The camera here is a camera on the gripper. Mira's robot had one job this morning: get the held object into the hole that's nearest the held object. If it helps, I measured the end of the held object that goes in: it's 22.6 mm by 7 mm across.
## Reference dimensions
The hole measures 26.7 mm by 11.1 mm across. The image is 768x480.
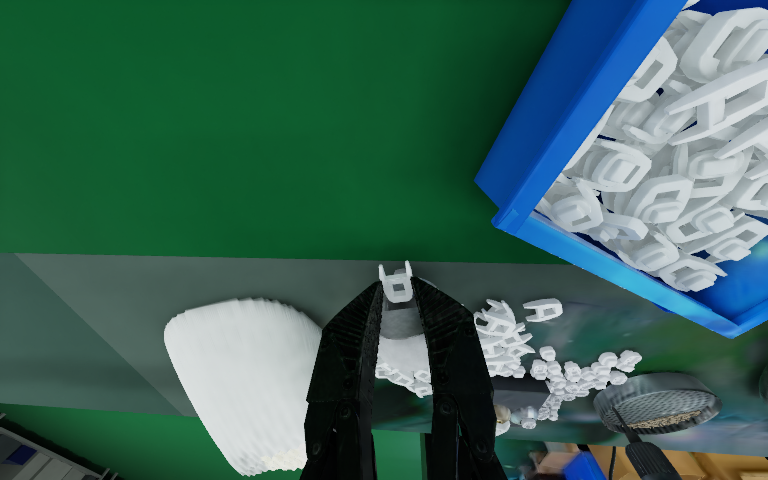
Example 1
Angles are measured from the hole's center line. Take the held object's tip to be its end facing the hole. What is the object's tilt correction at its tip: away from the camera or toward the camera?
The tip needs 9° away from the camera.

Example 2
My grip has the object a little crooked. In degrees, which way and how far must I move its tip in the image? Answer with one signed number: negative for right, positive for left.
-2°

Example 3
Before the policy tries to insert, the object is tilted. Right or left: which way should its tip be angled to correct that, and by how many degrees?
Right, 2 degrees

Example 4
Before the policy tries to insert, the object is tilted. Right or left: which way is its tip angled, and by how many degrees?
Left, 2 degrees

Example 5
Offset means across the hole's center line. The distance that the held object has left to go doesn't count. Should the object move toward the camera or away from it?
toward
